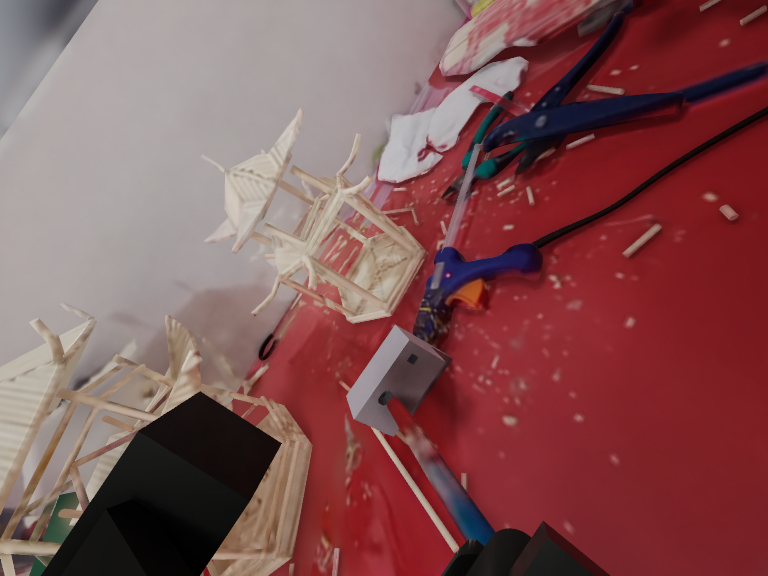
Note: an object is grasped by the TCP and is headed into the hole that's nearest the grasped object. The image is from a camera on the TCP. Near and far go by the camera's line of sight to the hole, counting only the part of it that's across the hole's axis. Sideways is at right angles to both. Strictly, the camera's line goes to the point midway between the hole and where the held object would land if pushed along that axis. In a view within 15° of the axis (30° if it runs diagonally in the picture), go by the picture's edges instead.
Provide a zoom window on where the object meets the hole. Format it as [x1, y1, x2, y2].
[340, 350, 440, 450]
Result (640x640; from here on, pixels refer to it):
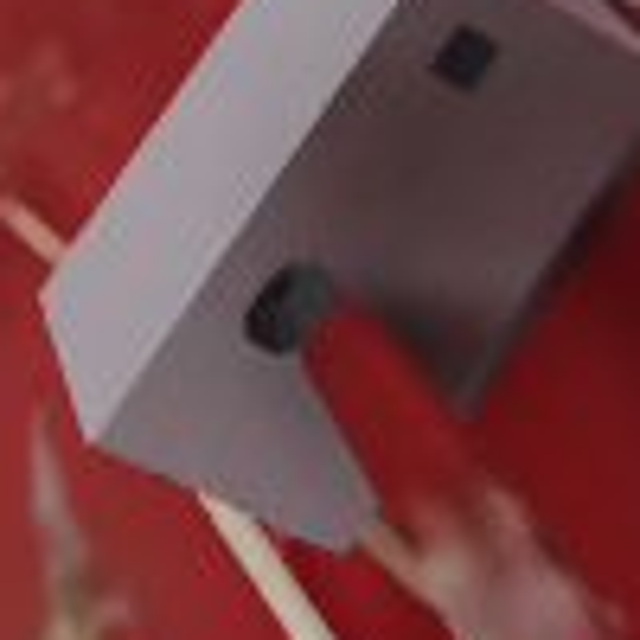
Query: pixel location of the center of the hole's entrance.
(292, 307)
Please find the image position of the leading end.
(338, 341)
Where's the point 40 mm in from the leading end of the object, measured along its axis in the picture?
(505, 584)
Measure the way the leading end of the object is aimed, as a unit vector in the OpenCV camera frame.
[-0.37, -0.27, 0.89]
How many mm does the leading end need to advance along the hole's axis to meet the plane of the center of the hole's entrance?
4.2 mm
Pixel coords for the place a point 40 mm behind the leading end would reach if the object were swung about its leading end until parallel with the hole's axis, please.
(468, 578)
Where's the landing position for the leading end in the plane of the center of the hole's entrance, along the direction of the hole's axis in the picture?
(327, 320)
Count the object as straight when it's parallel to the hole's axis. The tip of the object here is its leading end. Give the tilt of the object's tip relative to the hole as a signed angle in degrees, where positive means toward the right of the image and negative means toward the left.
-4°
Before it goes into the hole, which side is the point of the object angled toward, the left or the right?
It's angled toward the left.
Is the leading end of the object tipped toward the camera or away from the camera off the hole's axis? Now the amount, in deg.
toward, 5°
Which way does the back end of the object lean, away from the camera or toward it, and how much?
Away from the camera, 5 degrees.
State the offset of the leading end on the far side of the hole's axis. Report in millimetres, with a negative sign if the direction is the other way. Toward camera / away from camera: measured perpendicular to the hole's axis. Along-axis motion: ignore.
3.9
